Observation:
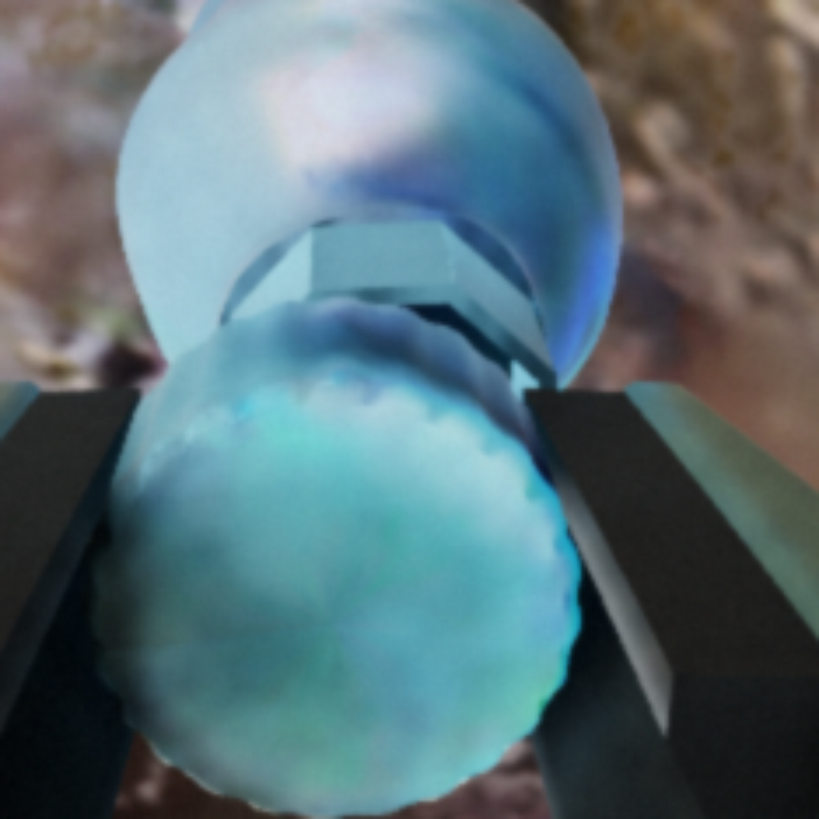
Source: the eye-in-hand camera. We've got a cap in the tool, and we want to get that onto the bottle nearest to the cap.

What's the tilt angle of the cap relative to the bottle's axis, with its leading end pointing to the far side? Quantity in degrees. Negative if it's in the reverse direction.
5

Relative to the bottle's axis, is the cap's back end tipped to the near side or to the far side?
Near side

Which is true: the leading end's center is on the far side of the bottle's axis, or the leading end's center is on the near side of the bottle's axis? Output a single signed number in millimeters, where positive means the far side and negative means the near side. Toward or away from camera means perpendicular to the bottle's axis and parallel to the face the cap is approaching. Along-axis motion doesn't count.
2.9

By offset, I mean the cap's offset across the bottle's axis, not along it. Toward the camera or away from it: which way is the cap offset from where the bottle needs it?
Away
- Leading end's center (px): (333, 501)
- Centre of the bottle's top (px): (390, 442)
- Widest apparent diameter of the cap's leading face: 431 px
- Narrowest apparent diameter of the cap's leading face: 394 px
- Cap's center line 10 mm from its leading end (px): (333, 558)
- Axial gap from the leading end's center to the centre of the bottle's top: 3.5 mm
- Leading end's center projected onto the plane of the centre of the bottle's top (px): (333, 479)
